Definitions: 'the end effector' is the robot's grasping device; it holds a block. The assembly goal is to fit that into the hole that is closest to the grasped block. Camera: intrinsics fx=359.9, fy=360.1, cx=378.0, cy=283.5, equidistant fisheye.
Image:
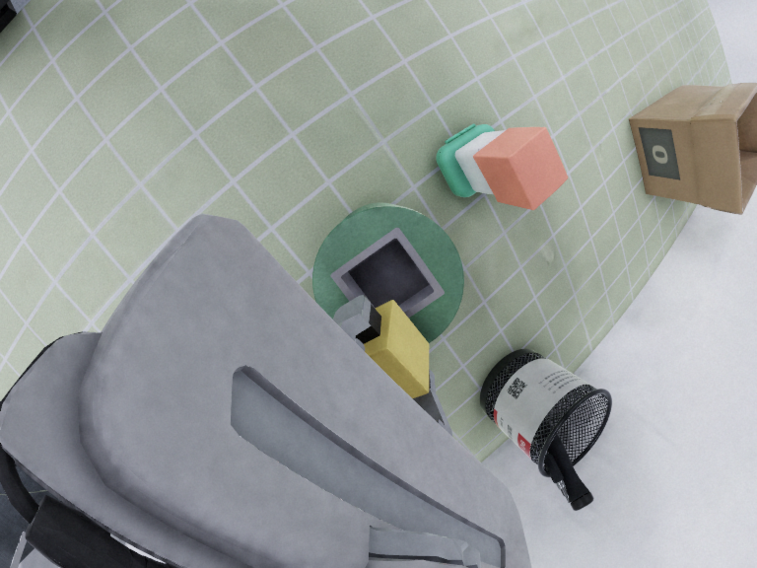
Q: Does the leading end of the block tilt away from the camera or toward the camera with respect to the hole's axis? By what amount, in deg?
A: Toward, 21°
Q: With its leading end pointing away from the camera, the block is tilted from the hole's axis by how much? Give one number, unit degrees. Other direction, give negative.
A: -21
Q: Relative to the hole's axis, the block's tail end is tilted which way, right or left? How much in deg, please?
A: Left, 1°
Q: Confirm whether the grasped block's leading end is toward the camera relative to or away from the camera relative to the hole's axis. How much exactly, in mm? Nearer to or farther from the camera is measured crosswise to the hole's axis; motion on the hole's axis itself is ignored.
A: Away, 25 mm
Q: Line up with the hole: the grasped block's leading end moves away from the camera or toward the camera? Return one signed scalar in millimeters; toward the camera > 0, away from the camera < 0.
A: 25
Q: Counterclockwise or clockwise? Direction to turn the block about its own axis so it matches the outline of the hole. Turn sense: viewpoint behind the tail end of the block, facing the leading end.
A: Counterclockwise
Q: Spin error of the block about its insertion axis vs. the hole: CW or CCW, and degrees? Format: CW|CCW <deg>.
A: CW 2
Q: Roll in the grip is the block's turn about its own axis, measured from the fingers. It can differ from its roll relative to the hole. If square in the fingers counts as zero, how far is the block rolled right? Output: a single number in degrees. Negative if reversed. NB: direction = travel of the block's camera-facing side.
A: 1
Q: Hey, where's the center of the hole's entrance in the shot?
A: (387, 284)
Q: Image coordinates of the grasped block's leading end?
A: (383, 334)
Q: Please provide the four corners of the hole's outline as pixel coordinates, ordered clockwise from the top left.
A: (340, 276), (396, 236), (435, 291), (379, 328)
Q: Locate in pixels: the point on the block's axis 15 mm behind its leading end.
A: (380, 355)
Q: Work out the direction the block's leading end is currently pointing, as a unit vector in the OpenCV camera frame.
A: [0.13, -0.56, 0.82]
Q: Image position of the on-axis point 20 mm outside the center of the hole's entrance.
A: (385, 294)
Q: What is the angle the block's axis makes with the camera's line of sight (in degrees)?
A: 43°
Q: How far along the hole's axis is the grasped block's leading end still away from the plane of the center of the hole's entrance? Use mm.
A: Hard to tell from nearly end-on: roughly 0 to 12 mm. A side view would settle it.
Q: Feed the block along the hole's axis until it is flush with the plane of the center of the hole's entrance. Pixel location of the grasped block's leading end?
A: (384, 328)
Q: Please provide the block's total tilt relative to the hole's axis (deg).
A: 21°
